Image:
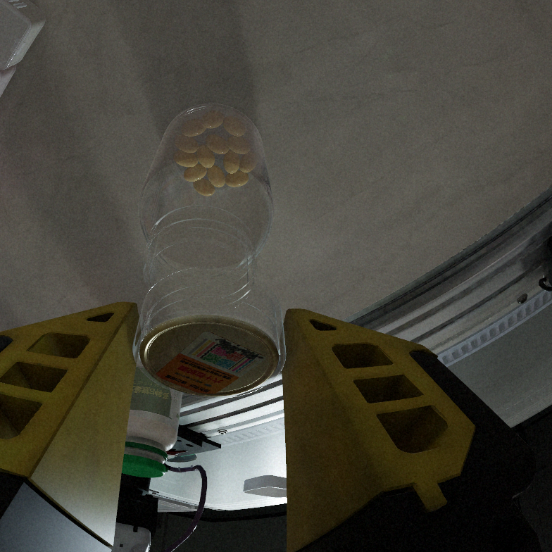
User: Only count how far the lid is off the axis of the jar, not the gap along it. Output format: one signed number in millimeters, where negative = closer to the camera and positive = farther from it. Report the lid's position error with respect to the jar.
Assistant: 2.6
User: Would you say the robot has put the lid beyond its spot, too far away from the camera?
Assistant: Yes
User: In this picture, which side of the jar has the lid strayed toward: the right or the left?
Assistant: It has strayed toward the right.
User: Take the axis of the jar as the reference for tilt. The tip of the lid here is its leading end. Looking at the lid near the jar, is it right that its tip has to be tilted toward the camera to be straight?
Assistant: Yes
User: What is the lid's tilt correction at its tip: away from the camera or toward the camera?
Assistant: The tip needs 3° toward the camera.
